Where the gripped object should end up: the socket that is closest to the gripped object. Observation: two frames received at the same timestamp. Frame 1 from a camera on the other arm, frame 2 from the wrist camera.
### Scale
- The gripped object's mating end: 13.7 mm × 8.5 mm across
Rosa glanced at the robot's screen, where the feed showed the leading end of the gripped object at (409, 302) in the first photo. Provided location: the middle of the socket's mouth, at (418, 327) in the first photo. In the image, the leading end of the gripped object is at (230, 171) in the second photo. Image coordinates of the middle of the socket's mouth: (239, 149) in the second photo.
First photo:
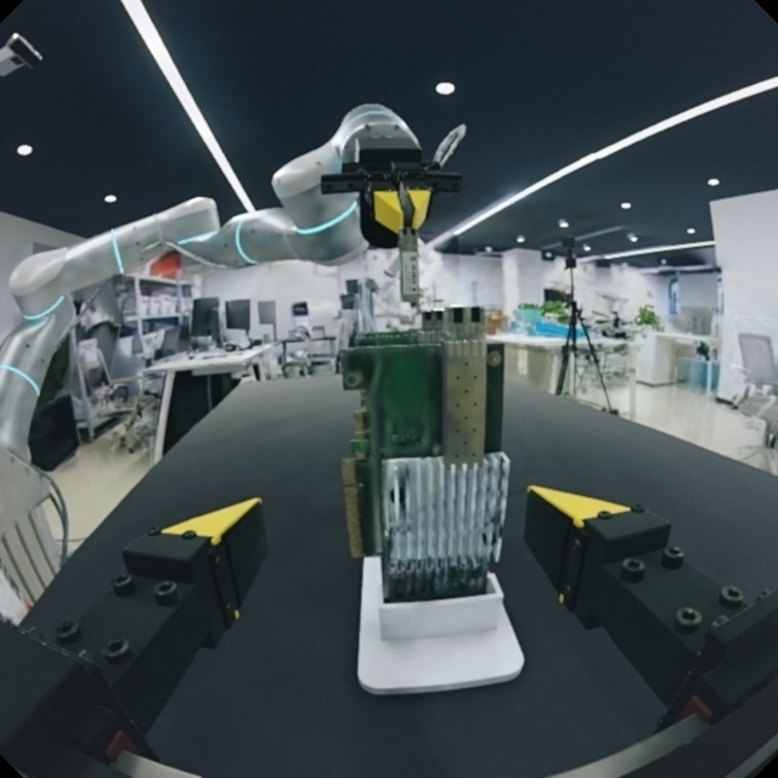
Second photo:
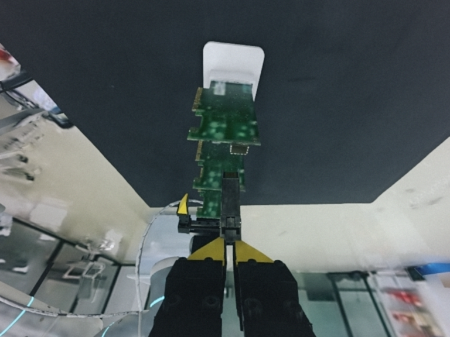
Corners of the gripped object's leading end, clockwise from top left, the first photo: (399, 302), (417, 302), (419, 302), (401, 302)
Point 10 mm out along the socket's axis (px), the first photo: (418, 315)
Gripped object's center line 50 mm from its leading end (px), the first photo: (407, 237)
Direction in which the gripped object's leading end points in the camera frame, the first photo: [0.03, 0.97, 0.25]
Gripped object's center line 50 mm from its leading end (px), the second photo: (230, 232)
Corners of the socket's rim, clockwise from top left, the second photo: (231, 145), (248, 146), (246, 154), (230, 153)
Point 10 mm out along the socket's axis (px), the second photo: (239, 157)
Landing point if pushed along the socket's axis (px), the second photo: (230, 154)
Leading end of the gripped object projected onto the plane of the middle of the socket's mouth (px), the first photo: (410, 328)
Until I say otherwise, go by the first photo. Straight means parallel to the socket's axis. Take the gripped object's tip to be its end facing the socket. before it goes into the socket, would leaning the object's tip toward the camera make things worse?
no
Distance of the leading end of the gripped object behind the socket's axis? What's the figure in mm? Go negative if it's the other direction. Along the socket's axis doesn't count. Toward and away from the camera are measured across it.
-7
